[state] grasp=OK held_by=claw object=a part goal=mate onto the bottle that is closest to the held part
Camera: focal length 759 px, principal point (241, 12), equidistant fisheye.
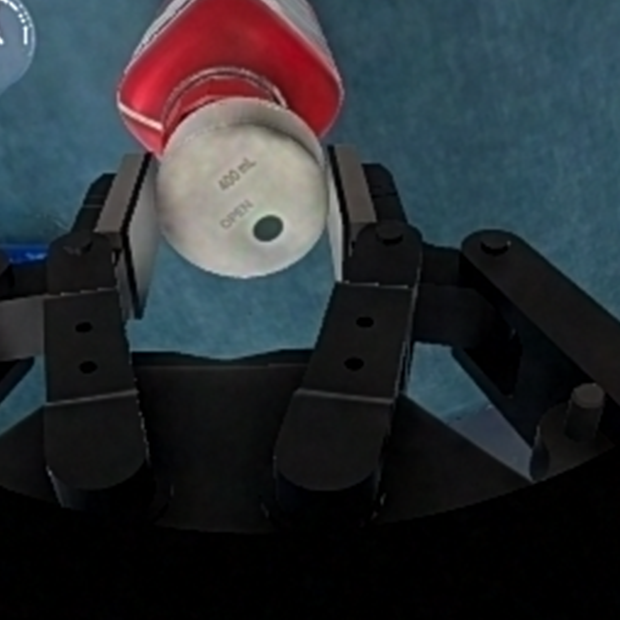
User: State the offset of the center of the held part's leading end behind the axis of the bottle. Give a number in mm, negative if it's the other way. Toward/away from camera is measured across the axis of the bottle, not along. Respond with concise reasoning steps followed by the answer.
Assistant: Leading end at (243, 173), bottle at (224, 154)
Gap along the axis ≈ 17.8 mm
Pushed straight on, it lands at (243, 145)
Its miss has a component of 9.9 px toward the viewer
Scale that way ≈ 3.39 px/mm
Offset = 9.9 / 3.39 = 2.9 mm
So: -2.9

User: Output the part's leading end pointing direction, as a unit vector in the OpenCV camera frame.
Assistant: [0.03, -0.23, 0.97]

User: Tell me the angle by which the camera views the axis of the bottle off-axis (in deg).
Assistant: 24°

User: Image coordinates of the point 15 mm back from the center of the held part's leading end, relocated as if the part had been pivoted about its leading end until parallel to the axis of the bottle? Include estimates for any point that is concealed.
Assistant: (243, 201)

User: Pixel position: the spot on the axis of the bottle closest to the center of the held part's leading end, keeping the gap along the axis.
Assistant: (222, 183)
